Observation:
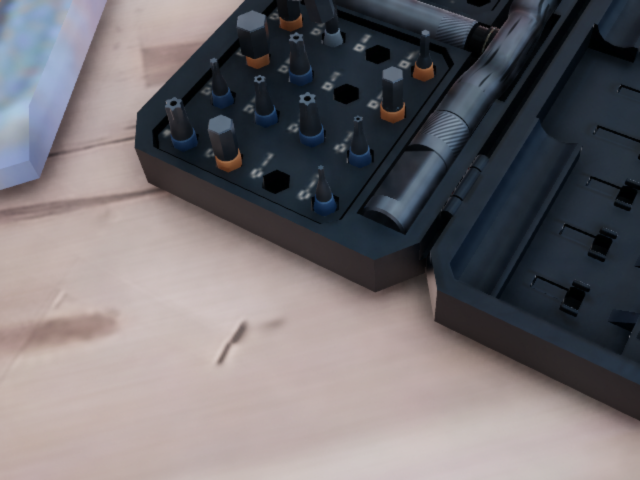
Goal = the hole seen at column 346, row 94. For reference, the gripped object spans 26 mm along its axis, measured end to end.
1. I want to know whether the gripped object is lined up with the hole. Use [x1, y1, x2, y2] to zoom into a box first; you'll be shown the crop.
[240, 0, 420, 180]
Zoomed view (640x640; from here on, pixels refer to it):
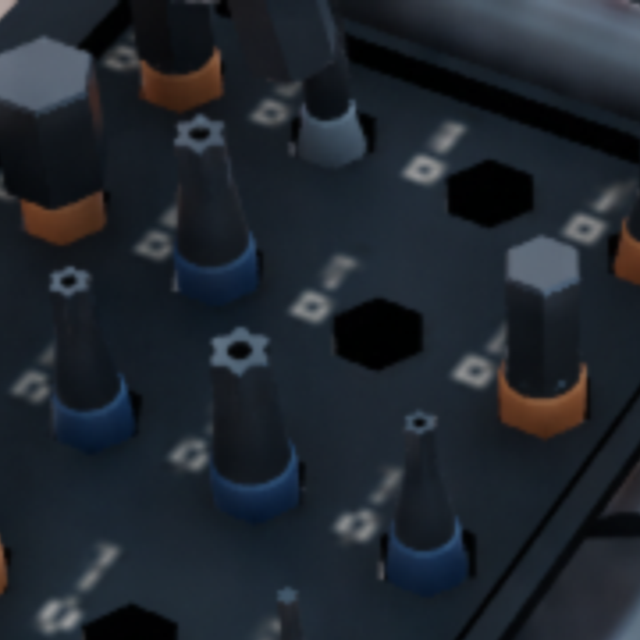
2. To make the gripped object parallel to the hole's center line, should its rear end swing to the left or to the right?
right
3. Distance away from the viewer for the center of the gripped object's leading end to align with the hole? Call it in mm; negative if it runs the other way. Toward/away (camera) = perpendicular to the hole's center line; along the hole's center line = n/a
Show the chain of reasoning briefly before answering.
Bottom at (296, 59), hole at (377, 334)
Gap along the axis ≈ 22.0 mm
Pushed straight in, it lands at (314, 274)
Its miss has a component of 65.5 px away from the viewer
Scale that way ≈ 8.98 px/mm
Offset = 65.5 / 8.98 = 7.3 mm
So: -7.3
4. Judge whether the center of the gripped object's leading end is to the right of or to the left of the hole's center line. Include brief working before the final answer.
Bottom at (296, 59), hole at (377, 334)
Gap along the axis ≈ 22.0 mm
Pushed straight in, it lands at (314, 274)
Its miss has a component of 58.0 px to the left
Scale that way ≈ 12.54 px/mm
Offset = 58.0 / 12.54 = 4.6 mm
So: left
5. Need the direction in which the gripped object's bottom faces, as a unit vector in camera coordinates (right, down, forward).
[0.26, 0.61, 0.75]
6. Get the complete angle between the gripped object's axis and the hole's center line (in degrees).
12 degrees
